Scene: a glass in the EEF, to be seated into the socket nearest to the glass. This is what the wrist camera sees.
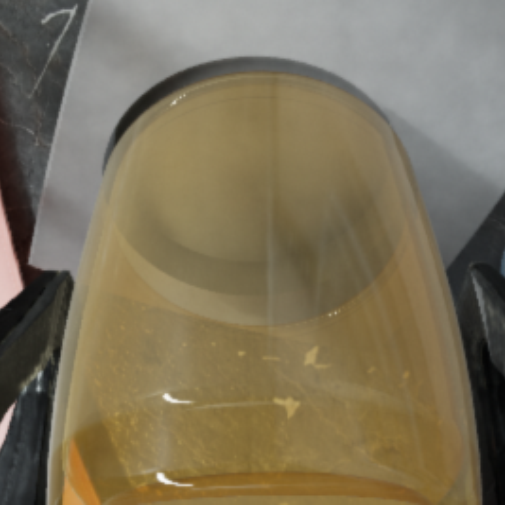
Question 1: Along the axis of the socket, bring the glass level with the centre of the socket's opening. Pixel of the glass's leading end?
[258, 196]

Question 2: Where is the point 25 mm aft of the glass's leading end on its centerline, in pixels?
[260, 281]

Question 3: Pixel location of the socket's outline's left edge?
[104, 195]

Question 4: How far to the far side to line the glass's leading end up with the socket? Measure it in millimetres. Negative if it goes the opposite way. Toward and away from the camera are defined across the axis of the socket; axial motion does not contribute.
0

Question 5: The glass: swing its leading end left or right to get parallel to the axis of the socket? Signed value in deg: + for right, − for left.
0.2

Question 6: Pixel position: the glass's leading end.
[259, 220]

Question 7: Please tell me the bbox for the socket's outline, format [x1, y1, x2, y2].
[102, 57, 405, 295]

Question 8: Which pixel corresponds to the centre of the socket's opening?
[253, 196]

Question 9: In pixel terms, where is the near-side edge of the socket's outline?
[251, 56]

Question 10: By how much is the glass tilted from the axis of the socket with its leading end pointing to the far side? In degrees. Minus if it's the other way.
6.7
